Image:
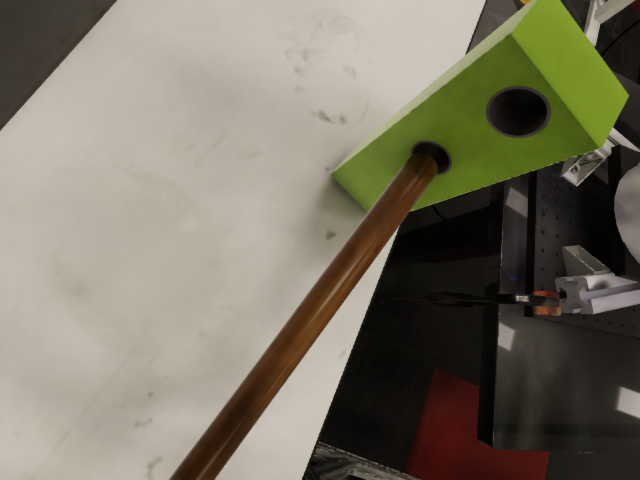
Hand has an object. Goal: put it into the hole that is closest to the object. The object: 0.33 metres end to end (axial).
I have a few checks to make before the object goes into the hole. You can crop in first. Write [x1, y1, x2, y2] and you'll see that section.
[360, 120, 480, 240]
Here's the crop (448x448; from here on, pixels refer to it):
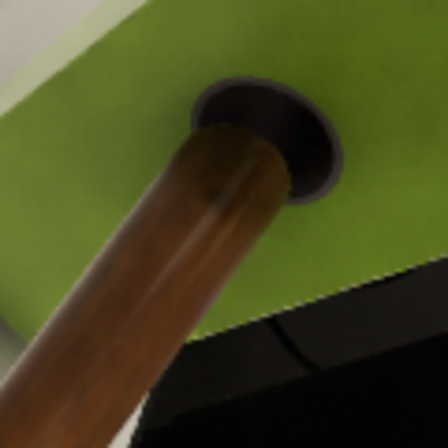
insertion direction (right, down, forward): [0.60, -0.73, 0.33]
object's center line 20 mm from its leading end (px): x=168, y=260
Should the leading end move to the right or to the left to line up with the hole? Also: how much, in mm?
0.9 mm right
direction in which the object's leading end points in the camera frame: [0.59, -0.71, 0.39]
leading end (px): x=239, y=164
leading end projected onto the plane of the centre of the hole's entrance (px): x=258, y=140
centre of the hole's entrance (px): x=264, y=143
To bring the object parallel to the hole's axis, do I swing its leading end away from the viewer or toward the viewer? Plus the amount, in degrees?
4° toward
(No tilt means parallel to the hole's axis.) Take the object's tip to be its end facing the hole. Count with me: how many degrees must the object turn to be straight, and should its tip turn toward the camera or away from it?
4 degrees, toward the camera.
